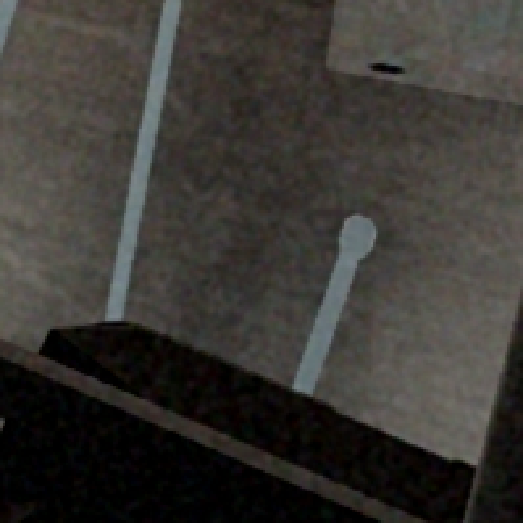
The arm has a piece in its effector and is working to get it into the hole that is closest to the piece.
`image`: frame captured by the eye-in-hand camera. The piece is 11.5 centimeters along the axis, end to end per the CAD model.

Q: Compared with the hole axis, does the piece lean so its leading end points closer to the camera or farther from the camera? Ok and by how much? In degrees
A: 4° farther
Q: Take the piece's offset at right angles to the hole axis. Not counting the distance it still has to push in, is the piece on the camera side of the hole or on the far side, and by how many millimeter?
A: On the far side, 5.9 mm.
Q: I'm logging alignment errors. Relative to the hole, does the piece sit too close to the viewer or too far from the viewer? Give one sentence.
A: It sits too far from the viewer.
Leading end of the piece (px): x=364, y=217
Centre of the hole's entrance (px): x=386, y=68
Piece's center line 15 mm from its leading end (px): x=327, y=323
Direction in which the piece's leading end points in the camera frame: [0.37, -0.87, 0.32]
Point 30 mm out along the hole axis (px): x=355, y=290
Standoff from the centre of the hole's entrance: 1.99 cm
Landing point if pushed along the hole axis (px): x=383, y=78
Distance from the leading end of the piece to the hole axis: 0.60 cm
